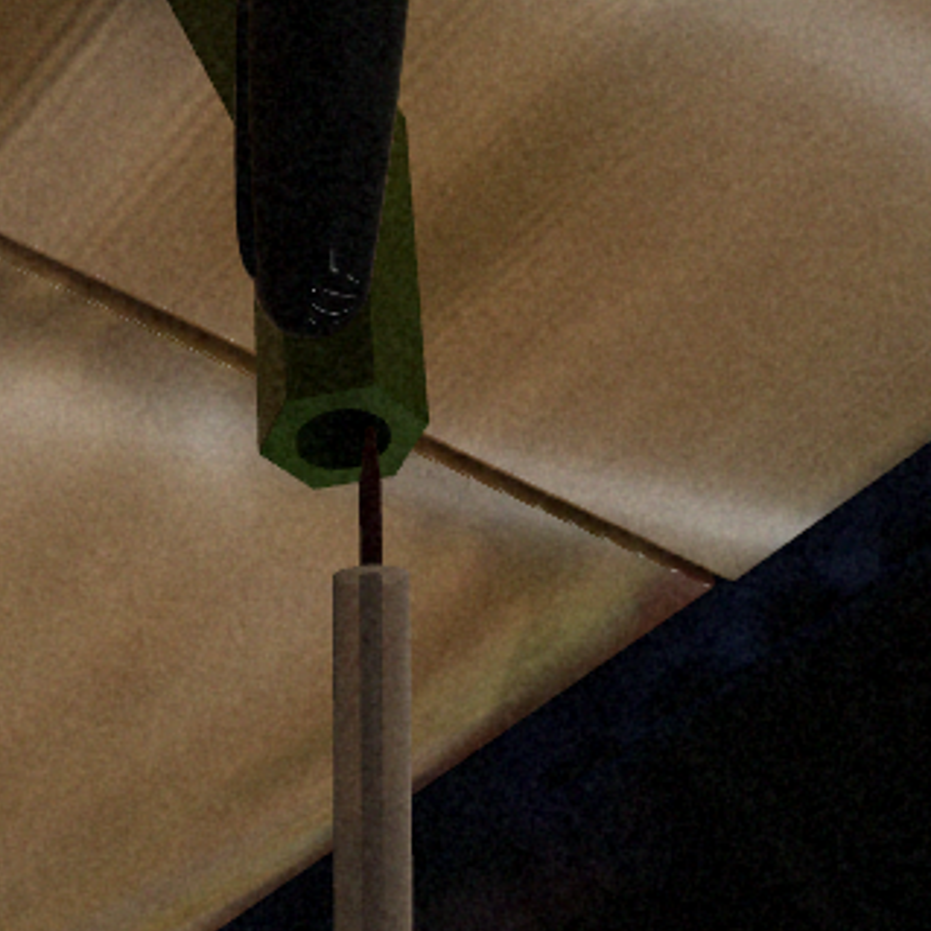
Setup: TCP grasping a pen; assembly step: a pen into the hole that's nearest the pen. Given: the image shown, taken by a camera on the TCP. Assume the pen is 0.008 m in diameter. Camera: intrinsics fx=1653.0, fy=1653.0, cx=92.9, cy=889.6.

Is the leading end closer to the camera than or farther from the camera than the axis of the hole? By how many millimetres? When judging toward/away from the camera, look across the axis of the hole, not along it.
closer, 5.5 mm
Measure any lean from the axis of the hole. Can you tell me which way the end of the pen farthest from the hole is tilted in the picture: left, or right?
Left
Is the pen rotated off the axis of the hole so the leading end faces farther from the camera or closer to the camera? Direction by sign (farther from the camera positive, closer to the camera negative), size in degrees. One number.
-18
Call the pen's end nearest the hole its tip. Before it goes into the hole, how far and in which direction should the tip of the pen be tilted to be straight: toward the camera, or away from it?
18° away from the camera
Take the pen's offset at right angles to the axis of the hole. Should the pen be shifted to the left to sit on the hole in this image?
Yes
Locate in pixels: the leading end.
(370, 427)
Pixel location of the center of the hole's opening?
(342, 440)
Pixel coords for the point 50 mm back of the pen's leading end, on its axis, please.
(372, 897)
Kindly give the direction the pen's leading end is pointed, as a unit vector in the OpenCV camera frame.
[0.01, -1.00, 0.08]
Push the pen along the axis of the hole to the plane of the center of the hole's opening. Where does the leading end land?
(368, 404)
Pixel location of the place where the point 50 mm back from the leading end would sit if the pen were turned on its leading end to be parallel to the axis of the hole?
(395, 858)
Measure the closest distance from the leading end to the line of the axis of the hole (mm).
6.3 mm
